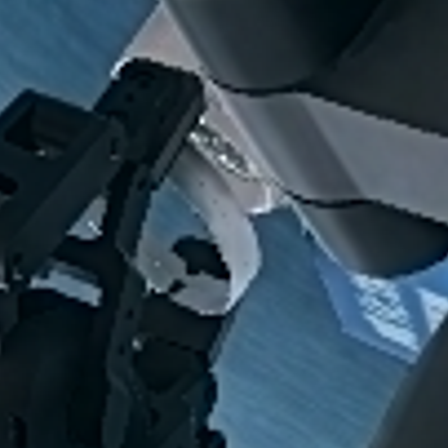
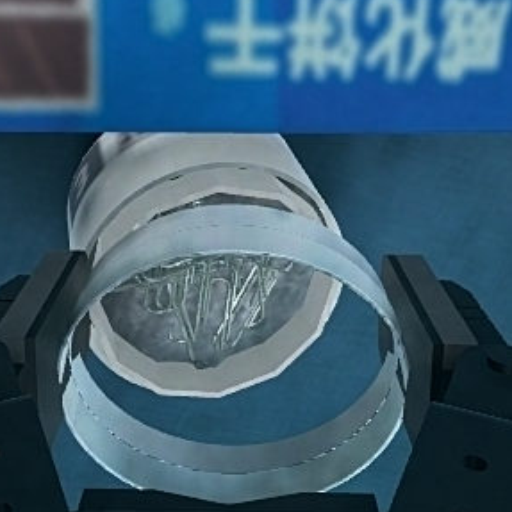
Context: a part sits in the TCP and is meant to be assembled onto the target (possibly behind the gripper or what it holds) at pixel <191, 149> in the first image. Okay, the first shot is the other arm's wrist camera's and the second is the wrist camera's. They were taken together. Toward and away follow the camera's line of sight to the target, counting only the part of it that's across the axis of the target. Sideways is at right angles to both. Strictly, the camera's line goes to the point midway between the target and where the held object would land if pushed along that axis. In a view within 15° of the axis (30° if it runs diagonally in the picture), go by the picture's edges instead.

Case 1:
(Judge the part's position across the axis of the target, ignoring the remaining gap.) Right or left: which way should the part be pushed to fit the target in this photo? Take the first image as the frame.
It should be pushed to the left.
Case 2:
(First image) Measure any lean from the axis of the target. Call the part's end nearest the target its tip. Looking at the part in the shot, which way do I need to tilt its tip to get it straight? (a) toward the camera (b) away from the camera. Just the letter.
a
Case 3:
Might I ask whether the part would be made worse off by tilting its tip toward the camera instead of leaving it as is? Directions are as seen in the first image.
No
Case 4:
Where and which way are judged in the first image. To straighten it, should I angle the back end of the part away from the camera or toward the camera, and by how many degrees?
Away from the camera, 9 degrees
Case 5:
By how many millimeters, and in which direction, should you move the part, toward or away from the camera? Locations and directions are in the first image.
2 mm away from the camera
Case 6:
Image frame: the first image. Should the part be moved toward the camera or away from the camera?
away from the camera
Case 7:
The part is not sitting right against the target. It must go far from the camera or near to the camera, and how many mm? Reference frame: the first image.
Far from the camera, by 2 mm.
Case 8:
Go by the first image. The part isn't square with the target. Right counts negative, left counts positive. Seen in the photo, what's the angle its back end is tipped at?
11°
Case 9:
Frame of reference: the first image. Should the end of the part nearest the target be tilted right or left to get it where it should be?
left
